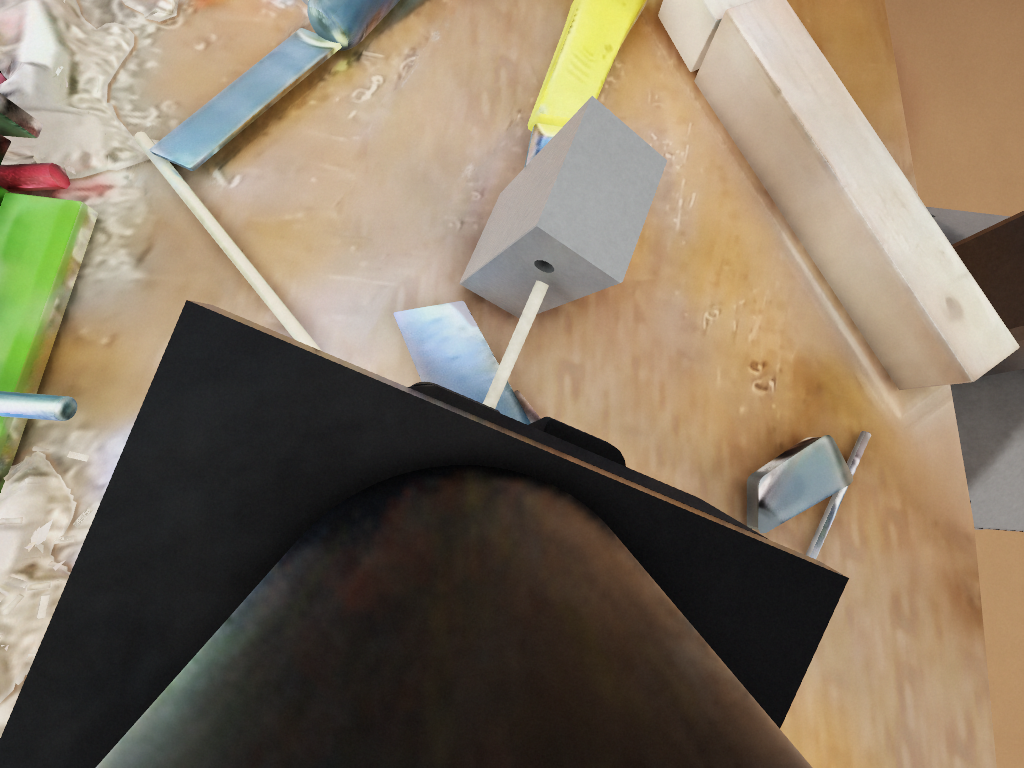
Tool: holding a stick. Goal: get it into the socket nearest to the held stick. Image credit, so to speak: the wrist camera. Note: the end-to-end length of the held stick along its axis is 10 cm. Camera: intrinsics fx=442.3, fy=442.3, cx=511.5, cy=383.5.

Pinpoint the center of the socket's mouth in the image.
[544, 266]

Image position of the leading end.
[542, 283]

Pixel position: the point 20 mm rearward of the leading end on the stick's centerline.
[519, 336]

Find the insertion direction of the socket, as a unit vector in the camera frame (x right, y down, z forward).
[0.37, -0.91, 0.20]

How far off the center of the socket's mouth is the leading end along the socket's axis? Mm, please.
3 mm

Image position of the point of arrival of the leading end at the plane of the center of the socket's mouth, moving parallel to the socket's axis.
[545, 277]

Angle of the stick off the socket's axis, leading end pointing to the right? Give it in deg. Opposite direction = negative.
1

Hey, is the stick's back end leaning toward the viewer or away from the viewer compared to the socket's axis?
Away

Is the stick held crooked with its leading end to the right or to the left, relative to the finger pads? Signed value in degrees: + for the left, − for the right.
1

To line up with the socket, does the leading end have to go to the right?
No

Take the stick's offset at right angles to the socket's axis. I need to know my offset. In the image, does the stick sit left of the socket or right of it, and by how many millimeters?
Right of it, 2 mm

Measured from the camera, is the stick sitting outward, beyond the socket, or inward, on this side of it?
Outward
